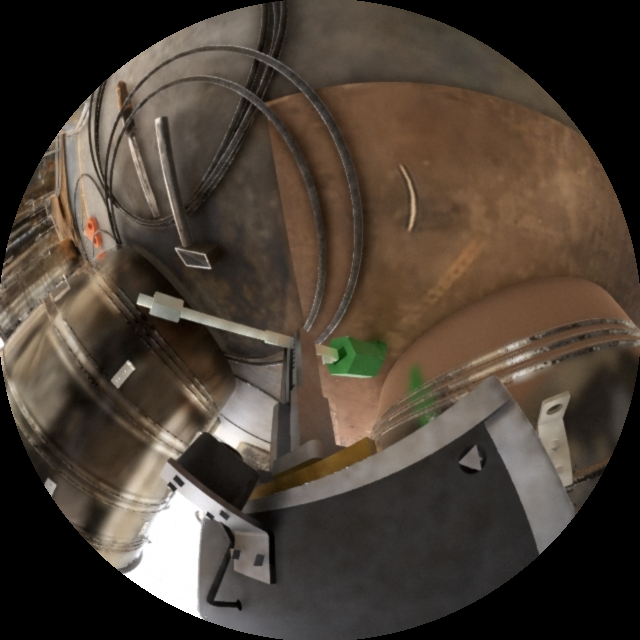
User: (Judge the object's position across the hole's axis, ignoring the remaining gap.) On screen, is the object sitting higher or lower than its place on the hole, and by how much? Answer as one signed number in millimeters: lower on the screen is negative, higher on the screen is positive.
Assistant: -2.4 mm
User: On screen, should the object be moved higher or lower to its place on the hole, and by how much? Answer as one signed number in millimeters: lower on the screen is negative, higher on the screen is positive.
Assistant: +2.4 mm
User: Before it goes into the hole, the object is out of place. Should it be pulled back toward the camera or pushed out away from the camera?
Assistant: Pulled back
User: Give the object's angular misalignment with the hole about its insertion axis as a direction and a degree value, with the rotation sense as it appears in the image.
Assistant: clockwise 11.8 deg
